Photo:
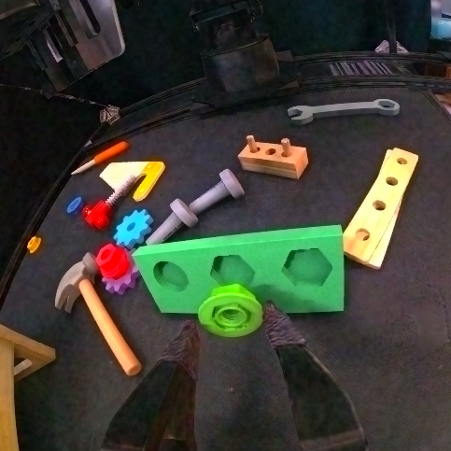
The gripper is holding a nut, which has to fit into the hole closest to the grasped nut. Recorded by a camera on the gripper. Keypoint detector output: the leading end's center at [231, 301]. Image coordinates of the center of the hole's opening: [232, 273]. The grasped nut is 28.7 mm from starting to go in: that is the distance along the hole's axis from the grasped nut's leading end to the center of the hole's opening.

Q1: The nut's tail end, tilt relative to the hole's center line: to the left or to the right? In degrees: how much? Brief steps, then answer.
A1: Leading end at [231, 301]
10 mm back along its center line: [231, 314]
If it were straight, that would be at [226, 313]
The difference has a component of 4.6 px to the right
At about 1.89 px/mm, that's 4.6 / 1.89 = 2.4 mm
Its tail end leans asin(2.4 / 10) = 14° that way, so its leading end points to the left
So: 14° right
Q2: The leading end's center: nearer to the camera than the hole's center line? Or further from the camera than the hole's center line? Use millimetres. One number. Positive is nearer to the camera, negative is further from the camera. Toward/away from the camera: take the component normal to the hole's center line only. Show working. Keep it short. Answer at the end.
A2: Leading end at [231, 301], hole at [232, 273]
Gap along the axis ≈ 28.7 mm
Pushed straight in, it lands at [242, 270]
Its miss has a component of 6.8 px nearer to the camera
Scale that way ≈ 1.19 px/mm
Offset = 6.8 / 1.19 = 5.7 mm
So: 5.7
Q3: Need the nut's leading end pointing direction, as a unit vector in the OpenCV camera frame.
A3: [0.01, -0.61, 0.80]
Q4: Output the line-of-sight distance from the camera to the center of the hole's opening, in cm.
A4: 17.1 cm
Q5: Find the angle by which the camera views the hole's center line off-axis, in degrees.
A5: 40
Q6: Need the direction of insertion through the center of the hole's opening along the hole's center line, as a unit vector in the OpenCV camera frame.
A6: [0.25, -0.57, 0.78]
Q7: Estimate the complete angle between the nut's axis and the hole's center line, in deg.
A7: 14
